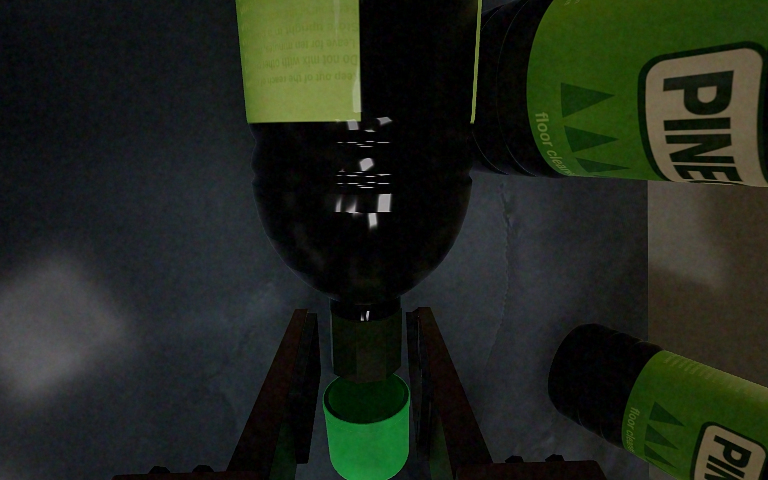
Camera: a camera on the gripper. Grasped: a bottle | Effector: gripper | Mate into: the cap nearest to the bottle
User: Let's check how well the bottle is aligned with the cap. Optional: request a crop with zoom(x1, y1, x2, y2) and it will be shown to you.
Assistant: zoom(180, 100, 520, 440)
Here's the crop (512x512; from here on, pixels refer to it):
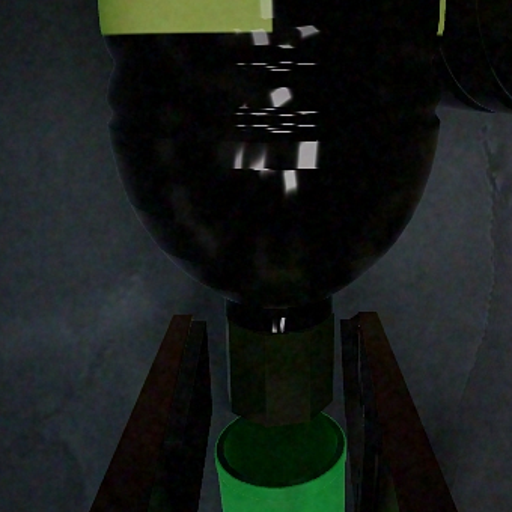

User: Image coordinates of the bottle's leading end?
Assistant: (279, 395)

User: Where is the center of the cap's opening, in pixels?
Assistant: (280, 442)

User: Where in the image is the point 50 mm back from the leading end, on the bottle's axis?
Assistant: (276, 185)

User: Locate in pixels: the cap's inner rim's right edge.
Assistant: (337, 437)

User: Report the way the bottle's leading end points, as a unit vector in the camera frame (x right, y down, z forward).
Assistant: [0.00, 0.97, 0.26]

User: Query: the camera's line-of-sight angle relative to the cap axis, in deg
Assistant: 53.7°

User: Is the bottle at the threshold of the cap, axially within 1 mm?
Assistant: no

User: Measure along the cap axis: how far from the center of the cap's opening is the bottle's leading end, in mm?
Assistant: 10 mm

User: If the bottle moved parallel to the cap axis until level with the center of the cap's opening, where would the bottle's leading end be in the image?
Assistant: (281, 433)

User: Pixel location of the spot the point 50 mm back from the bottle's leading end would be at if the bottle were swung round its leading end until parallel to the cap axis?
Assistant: (268, 185)

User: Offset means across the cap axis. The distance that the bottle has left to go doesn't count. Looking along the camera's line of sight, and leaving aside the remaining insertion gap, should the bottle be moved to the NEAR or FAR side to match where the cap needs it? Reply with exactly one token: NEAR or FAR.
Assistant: NEAR

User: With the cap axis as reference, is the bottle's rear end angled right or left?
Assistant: right

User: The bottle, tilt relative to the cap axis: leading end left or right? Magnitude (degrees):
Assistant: left, 2.0°

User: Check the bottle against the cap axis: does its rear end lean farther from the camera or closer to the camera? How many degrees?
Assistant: farther, 0.1°
